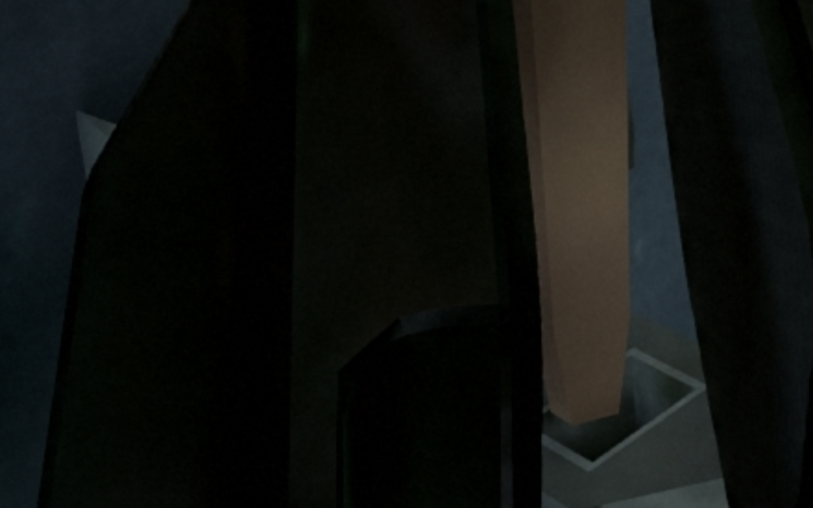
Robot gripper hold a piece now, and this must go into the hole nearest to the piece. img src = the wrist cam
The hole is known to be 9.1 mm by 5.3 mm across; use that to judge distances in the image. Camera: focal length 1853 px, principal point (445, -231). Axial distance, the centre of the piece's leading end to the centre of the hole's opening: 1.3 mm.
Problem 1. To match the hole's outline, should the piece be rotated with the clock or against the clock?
against
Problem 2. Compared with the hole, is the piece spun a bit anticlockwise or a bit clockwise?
clockwise
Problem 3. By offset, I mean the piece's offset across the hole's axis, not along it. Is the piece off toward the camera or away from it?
toward
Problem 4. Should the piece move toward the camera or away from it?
away
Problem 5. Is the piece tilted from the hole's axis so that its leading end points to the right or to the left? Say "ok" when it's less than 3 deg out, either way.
ok
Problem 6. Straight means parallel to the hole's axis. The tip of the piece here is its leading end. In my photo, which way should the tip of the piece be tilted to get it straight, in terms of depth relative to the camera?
Away from the camera
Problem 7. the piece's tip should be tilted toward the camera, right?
no
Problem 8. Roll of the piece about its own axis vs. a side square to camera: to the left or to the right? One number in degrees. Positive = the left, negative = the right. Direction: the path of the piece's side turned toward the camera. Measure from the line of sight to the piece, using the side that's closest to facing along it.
-31
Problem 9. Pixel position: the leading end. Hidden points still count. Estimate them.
(584, 412)
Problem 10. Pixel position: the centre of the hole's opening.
(612, 406)
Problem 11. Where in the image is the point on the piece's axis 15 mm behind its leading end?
(574, 160)
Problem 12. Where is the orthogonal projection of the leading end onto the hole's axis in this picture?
(611, 387)
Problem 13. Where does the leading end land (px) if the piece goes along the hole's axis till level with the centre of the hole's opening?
(586, 431)
